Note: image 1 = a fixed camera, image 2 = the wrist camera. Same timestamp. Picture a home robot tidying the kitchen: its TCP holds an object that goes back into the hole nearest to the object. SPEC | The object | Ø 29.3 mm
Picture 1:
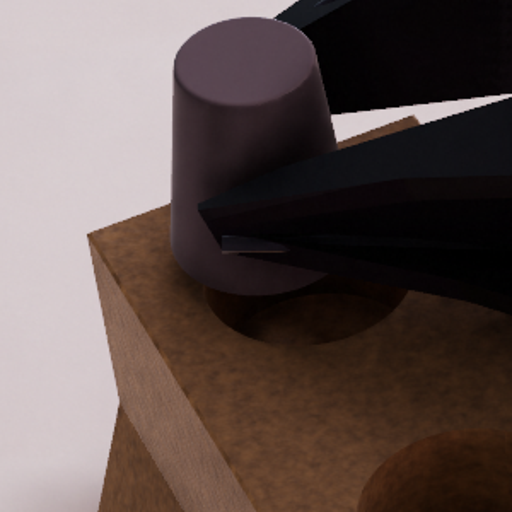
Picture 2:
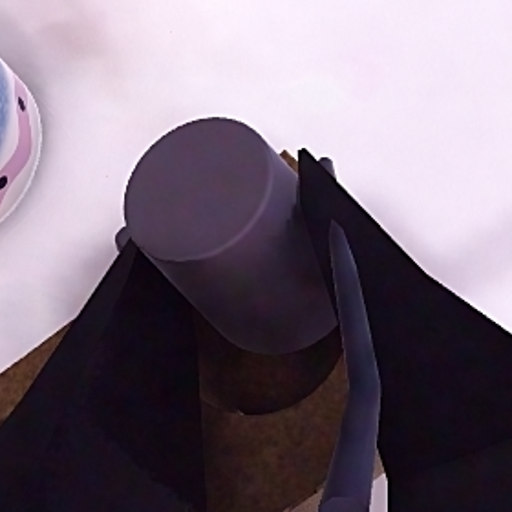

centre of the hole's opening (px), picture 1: [308, 271]
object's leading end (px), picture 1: [263, 231]
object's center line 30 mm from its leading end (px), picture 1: [246, 84]
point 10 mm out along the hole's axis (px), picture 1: [301, 224]
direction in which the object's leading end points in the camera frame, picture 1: [0.08, 0.71, 0.69]
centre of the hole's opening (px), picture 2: [256, 324]
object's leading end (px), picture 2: [278, 274]
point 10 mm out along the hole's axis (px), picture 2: [235, 308]
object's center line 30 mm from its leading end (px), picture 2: [208, 200]
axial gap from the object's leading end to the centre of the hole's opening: 3.1 mm
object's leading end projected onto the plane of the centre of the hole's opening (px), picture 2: [283, 280]
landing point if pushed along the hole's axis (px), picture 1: [265, 246]
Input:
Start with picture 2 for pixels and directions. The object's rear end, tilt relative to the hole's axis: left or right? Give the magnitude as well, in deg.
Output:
0 degrees
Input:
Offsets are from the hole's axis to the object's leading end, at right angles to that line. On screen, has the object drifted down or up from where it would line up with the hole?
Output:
Up
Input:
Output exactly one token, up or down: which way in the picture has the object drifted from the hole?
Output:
up
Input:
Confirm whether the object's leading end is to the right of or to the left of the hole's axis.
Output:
right
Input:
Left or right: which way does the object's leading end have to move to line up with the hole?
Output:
left
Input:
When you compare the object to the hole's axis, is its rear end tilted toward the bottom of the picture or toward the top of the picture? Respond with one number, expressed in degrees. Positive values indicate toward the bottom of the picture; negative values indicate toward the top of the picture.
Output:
2
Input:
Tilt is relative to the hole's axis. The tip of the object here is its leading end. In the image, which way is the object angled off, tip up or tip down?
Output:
Tip up
